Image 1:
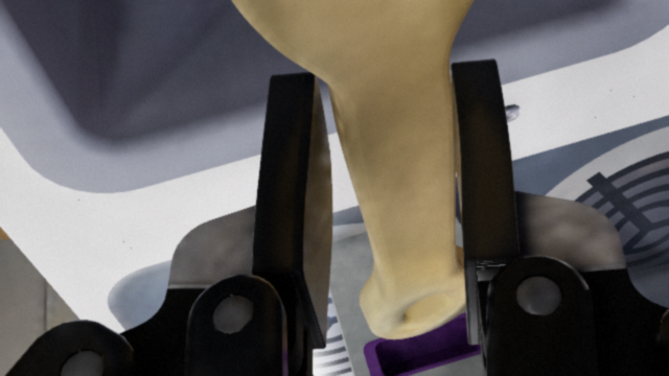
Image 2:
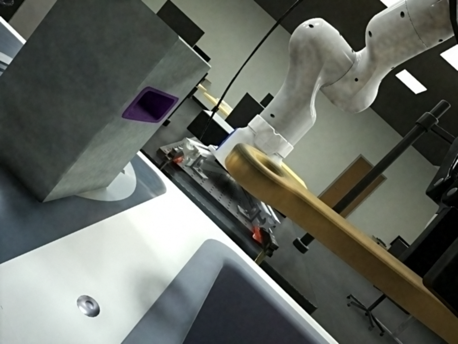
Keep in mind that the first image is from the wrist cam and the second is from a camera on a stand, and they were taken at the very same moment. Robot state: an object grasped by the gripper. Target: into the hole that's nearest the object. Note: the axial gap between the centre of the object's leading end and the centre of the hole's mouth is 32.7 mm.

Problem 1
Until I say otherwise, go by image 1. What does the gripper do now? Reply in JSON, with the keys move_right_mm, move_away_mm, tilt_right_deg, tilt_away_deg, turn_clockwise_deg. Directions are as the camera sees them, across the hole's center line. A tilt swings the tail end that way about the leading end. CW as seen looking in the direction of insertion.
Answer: {"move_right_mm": 0.3, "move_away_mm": 8.4, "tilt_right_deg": 0, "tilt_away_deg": 5, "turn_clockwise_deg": 6}
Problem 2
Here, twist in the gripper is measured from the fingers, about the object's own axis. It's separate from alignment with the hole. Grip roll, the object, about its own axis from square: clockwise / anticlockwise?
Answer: Anticlockwise
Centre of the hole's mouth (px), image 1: (429, 345)
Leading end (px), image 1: (424, 317)
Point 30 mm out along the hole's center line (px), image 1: (422, 294)
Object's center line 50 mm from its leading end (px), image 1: (409, 216)
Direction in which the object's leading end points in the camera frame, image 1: [0.15, 0.55, 0.82]
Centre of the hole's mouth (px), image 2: (153, 107)
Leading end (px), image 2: (231, 150)
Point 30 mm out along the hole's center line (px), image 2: (210, 161)
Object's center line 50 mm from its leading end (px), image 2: (336, 236)
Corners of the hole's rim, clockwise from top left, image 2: (147, 89), (175, 100), (157, 121), (125, 115)
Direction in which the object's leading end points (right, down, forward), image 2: [-0.77, -0.63, 0.06]
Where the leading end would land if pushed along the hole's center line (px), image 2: (168, 91)
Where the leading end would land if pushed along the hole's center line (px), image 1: (431, 372)
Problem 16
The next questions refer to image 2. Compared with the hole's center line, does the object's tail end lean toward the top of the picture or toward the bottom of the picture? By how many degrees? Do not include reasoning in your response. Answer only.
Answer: Up, 4.7°
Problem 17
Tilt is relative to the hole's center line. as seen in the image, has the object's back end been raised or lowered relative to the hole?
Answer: it's been raised.
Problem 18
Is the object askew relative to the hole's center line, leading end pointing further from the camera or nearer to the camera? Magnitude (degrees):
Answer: Nearer, 0.7°
